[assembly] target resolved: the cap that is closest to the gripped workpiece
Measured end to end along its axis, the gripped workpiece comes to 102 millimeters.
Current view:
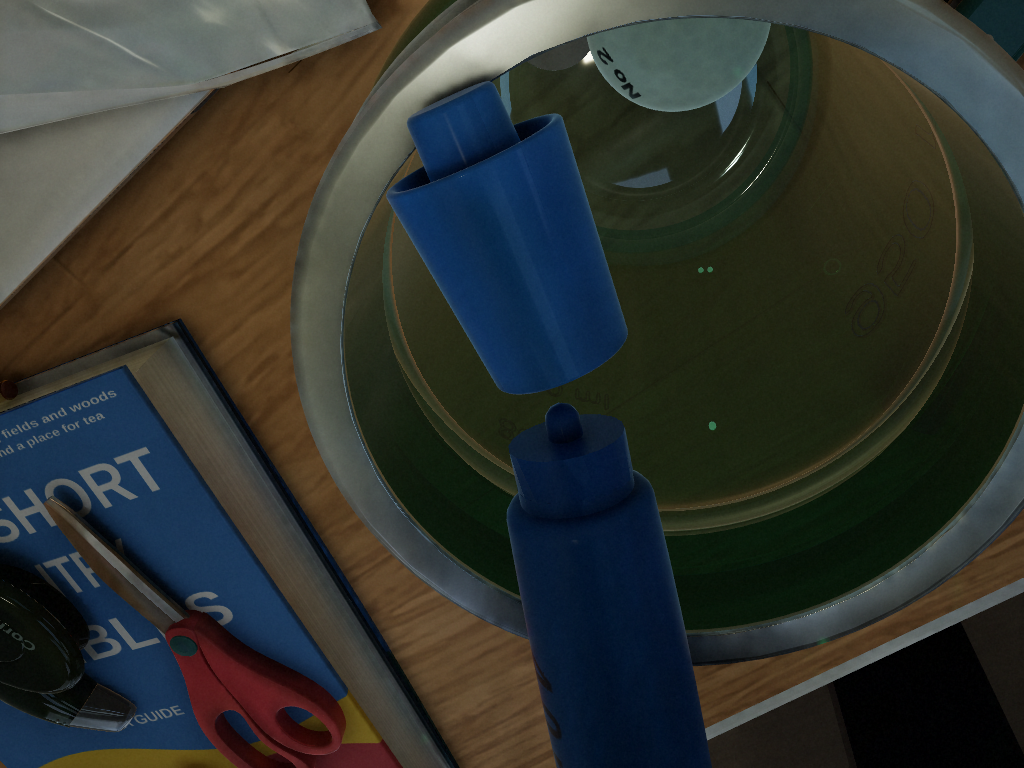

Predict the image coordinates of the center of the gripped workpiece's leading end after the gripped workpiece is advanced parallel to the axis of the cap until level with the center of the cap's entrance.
(541, 365)
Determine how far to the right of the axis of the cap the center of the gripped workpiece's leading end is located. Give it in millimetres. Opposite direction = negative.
-2
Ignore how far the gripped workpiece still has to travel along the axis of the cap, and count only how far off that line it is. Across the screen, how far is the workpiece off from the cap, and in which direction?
2 mm to the left
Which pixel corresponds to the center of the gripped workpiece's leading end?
(559, 403)
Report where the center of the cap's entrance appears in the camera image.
(562, 357)
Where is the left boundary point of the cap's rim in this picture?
(503, 383)
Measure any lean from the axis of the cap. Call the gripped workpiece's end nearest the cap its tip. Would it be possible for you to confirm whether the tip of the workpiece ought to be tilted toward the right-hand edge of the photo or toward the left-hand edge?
It ought to be tilted toward the left-hand edge.
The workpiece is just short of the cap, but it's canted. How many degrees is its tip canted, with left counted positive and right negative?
-12°
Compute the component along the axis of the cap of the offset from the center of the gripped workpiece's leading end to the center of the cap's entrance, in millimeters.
5 mm
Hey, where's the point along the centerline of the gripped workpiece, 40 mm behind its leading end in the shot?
(625, 723)
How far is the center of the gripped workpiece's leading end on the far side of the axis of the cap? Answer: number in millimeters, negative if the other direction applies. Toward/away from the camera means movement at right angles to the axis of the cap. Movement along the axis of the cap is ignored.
0
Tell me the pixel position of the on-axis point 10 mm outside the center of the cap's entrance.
(598, 439)
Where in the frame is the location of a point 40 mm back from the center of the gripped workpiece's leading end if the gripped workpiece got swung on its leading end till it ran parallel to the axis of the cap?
(686, 687)
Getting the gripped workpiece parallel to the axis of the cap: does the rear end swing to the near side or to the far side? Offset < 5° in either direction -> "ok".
ok
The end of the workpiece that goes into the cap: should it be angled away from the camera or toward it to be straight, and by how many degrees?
Toward the camera, 4°
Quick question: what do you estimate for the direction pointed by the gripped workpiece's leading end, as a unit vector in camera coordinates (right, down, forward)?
[-0.21, -0.93, -0.29]
